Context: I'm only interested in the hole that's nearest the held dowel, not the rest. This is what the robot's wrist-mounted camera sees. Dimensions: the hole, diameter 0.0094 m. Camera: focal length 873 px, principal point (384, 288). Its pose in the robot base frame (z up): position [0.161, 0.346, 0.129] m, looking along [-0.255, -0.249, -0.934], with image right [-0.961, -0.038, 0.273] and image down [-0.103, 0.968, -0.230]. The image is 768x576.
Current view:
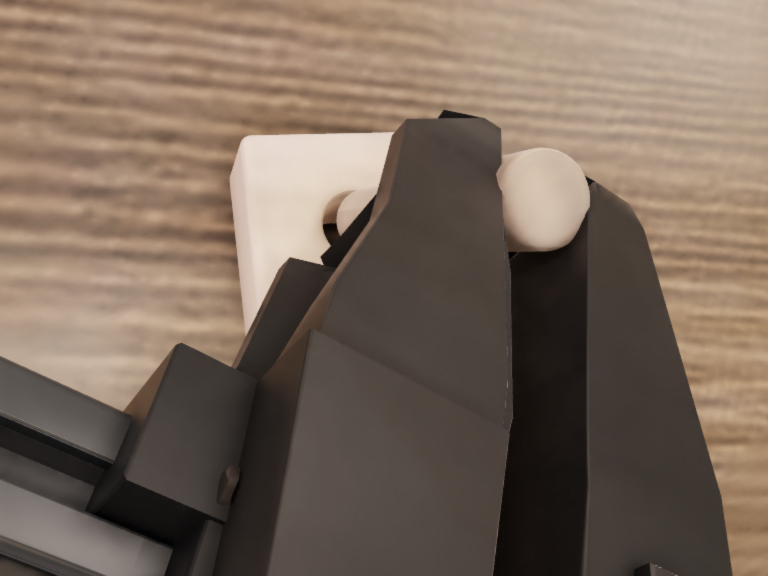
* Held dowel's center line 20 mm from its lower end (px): (419, 212)
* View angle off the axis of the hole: 23 deg
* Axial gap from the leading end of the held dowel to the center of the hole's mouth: 2.1 mm
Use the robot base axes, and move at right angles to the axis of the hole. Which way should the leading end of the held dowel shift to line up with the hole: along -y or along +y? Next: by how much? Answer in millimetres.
0.1 mm -y
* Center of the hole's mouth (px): (357, 224)
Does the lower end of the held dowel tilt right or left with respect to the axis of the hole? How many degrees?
4 deg left
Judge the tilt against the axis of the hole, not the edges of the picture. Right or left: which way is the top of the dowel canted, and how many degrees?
Right, 4 degrees
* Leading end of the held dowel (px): (367, 221)
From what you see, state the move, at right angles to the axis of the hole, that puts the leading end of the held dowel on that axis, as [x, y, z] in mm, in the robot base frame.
[0.8, -0.1, 0.0]
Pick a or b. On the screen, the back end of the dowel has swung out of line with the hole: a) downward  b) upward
a
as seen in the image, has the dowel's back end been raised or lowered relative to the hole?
it's been lowered.
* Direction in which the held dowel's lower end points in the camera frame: [-0.33, -0.02, 0.94]
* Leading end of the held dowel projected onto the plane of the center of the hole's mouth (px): (363, 225)
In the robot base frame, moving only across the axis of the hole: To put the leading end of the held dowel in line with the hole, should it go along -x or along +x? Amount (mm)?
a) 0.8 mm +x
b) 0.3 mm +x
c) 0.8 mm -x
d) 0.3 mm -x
a
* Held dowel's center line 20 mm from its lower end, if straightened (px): (410, 169)
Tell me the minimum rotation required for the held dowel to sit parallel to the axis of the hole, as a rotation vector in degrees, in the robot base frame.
[14, 4, 0]
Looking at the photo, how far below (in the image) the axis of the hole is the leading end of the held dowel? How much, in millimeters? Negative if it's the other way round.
0.2
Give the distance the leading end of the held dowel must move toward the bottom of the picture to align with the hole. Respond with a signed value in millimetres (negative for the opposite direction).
-0.2
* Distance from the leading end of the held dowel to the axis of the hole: 0.8 mm
